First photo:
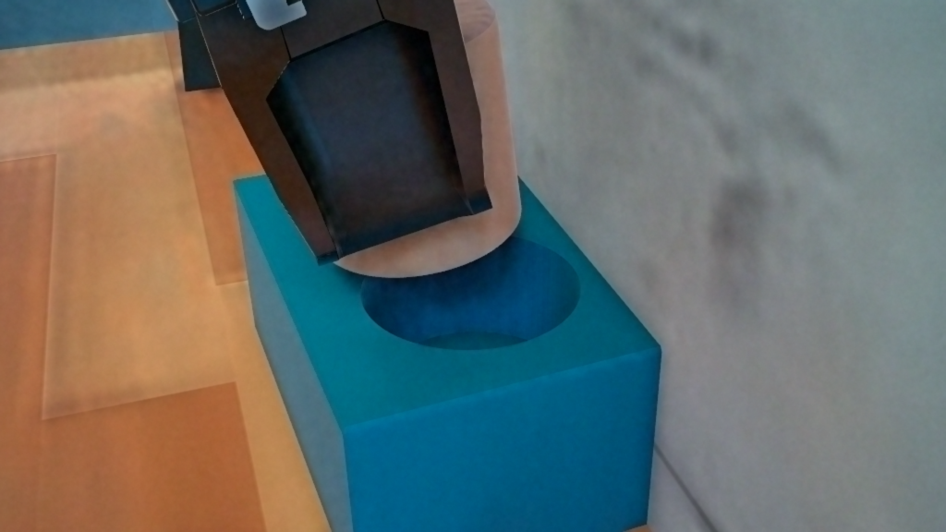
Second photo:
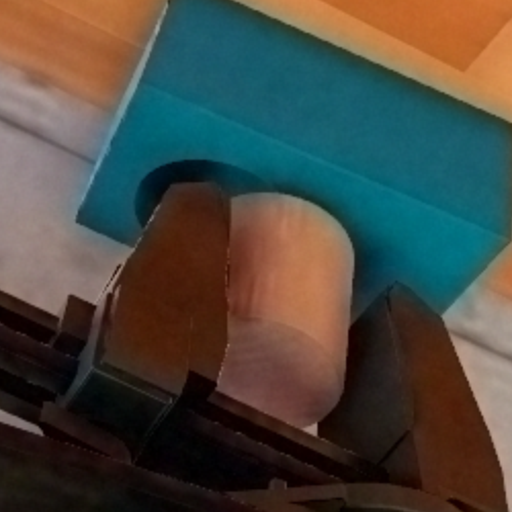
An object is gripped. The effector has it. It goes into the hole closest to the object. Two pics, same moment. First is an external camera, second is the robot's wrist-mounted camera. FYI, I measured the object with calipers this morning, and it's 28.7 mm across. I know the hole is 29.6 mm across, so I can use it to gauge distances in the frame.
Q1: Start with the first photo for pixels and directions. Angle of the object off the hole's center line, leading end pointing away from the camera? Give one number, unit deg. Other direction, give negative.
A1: 1
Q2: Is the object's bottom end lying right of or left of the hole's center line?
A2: left
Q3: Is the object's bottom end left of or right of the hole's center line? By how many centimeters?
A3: left, 0.65 cm
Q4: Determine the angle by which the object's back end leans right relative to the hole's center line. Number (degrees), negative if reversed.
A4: -6
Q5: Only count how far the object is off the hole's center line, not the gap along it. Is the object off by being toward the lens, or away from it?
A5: Away from the lens, 9.7 mm.
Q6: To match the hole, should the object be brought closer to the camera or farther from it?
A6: Closer
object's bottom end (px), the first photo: (420, 223)
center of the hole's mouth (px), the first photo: (470, 286)
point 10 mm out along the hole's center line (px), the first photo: (468, 220)
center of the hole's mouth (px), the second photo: (213, 218)
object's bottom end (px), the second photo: (272, 251)
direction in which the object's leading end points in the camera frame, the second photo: [0.14, -0.62, 0.77]
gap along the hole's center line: 0.46 cm
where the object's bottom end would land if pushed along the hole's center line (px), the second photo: (277, 232)
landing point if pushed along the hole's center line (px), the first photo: (421, 251)
